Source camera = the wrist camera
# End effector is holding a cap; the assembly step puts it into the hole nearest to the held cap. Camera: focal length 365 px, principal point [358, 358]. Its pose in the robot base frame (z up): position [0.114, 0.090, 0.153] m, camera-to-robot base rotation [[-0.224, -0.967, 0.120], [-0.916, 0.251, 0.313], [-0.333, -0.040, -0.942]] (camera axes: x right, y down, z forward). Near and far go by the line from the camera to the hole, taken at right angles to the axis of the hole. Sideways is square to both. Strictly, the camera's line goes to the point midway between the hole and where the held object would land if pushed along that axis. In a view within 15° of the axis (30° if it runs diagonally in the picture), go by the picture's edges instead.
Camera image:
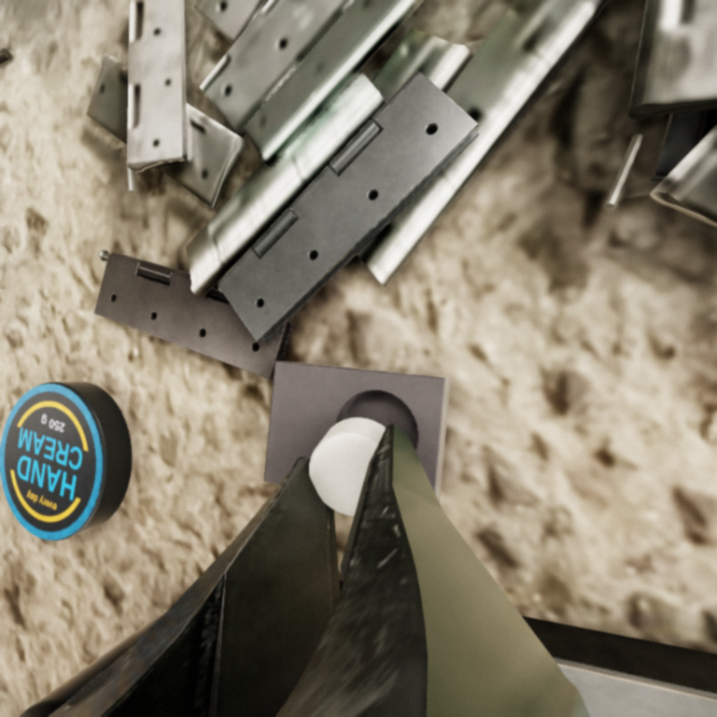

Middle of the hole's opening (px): [375, 433]
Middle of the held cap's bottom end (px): [361, 455]
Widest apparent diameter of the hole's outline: 88 px
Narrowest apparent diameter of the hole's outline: 81 px
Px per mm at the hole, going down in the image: 2.7
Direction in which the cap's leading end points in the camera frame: [0.22, -0.21, 0.95]
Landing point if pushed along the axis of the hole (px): [366, 452]

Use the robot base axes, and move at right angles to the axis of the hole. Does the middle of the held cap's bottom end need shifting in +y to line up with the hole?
No

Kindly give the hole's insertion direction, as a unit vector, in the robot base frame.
[0.00, 0.00, -1.00]

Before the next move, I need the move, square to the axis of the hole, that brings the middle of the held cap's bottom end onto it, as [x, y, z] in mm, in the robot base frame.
[6.2, -5.1, 0.0]

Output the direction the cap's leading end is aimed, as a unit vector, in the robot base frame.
[0.27, 0.04, -0.96]

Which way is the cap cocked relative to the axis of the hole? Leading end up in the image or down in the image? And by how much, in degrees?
Up, 15 deg

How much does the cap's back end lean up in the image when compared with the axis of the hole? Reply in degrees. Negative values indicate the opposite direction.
-15

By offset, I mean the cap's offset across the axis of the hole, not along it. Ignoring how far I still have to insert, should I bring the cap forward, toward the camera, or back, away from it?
I should bring it forward.
